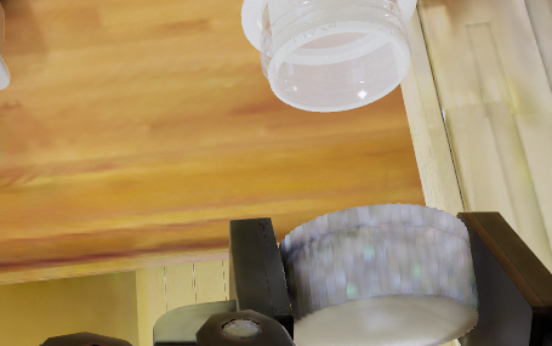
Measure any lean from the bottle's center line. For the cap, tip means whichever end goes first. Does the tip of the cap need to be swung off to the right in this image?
No.
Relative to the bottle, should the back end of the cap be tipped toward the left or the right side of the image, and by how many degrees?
Toward the right side, 2 degrees
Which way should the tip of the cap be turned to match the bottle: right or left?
Left
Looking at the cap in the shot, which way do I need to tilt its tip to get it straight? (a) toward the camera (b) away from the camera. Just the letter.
b
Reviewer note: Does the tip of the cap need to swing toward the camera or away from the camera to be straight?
The tip needs to swing 2° away from the camera.
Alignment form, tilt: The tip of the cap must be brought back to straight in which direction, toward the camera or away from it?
The tip must be brought back 2° away from the camera.
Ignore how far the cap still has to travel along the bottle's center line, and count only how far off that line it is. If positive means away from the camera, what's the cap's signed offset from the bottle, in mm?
+1.6 mm
